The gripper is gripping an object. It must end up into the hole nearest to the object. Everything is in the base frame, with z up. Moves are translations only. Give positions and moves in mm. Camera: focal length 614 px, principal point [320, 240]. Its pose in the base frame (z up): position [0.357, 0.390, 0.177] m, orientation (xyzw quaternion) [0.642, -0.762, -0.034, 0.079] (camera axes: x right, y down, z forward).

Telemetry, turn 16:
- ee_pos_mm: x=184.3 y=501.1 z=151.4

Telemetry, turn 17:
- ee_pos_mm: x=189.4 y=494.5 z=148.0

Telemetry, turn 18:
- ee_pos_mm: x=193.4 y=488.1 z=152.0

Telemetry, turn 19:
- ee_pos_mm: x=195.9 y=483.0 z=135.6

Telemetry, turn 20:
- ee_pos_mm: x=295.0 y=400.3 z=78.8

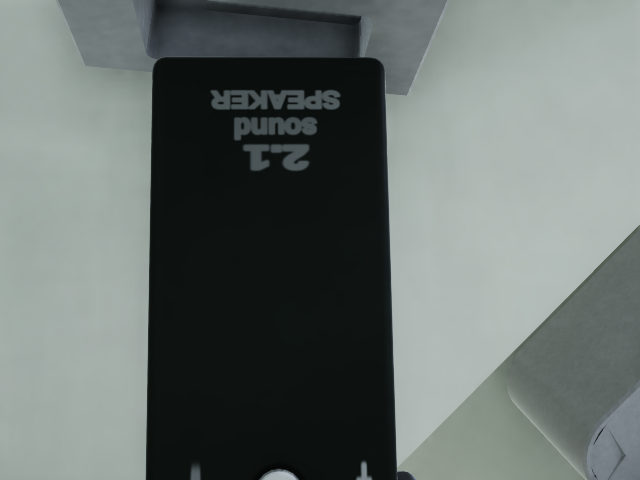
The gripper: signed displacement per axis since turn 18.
x=101.6 y=-87.8 z=-73.2
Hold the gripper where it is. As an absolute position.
x=295.0 y=400.3 z=78.8
